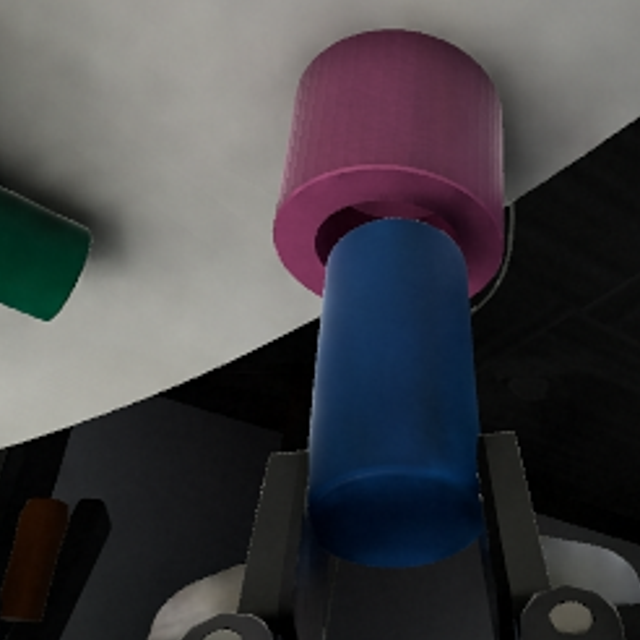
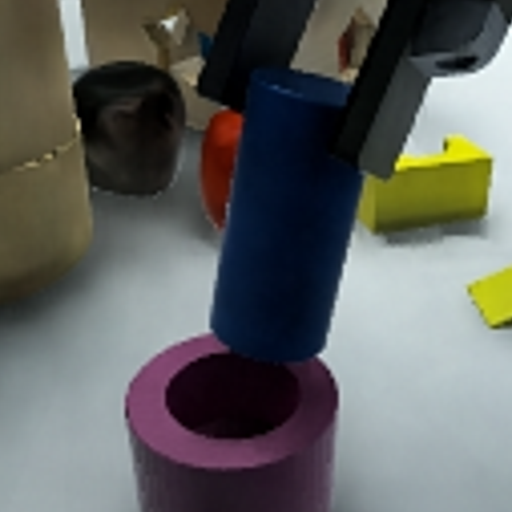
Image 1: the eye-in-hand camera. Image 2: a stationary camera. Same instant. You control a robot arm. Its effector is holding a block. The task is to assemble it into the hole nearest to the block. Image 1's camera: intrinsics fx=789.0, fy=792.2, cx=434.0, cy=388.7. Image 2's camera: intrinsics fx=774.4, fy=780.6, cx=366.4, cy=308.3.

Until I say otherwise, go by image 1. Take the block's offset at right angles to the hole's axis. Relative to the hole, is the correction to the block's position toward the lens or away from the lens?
Away from the lens
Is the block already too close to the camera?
Yes
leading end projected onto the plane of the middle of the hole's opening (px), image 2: (268,376)
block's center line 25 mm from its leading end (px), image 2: (287,240)
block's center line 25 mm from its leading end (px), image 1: (397,359)
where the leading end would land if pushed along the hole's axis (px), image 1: (400,222)
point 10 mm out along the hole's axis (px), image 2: (232,360)
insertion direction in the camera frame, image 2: [-0.07, 0.82, 0.56]
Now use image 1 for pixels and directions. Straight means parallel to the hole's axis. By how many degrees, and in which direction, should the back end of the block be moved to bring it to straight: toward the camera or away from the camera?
13°, away from the camera
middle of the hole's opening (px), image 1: (388,251)
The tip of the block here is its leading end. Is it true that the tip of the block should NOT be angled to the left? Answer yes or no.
yes
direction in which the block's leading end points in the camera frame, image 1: [-0.04, -0.75, 0.66]
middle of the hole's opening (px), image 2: (234,392)
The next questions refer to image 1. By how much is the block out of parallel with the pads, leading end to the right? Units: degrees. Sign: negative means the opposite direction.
3
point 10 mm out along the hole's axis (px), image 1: (386,286)
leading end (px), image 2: (267,333)
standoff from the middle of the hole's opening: 13.7 mm
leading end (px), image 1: (396,273)
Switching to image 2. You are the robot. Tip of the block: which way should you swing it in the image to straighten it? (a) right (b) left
a
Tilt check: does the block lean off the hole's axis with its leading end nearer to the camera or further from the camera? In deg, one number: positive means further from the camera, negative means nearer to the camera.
-7
